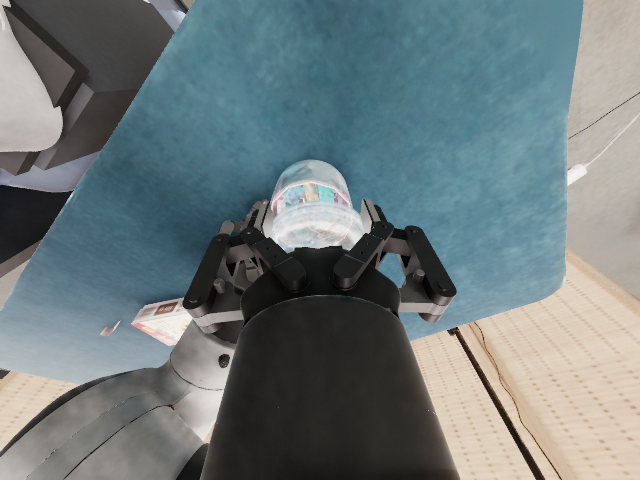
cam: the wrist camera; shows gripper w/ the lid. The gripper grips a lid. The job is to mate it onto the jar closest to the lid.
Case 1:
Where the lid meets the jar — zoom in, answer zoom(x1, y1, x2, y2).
zoom(250, 120, 430, 300)
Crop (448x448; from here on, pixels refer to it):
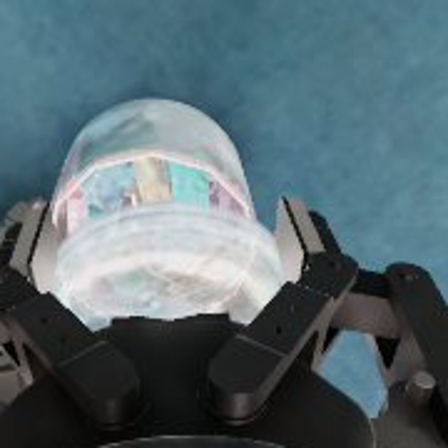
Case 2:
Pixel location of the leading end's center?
(168, 293)
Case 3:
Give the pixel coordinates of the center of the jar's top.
(152, 252)
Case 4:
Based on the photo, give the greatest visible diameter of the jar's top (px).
206 px
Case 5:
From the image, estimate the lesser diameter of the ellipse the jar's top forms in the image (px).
172 px
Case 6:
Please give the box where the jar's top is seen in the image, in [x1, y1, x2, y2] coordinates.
[49, 154, 255, 328]
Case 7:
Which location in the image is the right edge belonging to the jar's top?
(254, 252)
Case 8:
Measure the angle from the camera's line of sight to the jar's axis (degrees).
34°
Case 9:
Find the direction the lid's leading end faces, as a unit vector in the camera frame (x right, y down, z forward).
[-0.05, -0.77, 0.63]
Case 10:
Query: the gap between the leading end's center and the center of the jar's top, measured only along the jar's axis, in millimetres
23.9 mm
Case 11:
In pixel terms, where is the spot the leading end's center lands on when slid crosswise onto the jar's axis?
(151, 284)
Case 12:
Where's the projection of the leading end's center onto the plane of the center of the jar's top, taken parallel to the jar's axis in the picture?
(168, 260)
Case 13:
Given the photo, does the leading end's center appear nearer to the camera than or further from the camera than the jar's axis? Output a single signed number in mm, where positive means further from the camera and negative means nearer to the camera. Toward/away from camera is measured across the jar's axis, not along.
4.7
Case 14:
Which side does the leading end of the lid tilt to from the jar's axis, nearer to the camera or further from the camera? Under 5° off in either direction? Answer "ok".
Nearer
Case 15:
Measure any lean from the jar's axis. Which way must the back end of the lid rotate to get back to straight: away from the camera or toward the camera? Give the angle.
Toward the camera, 12°
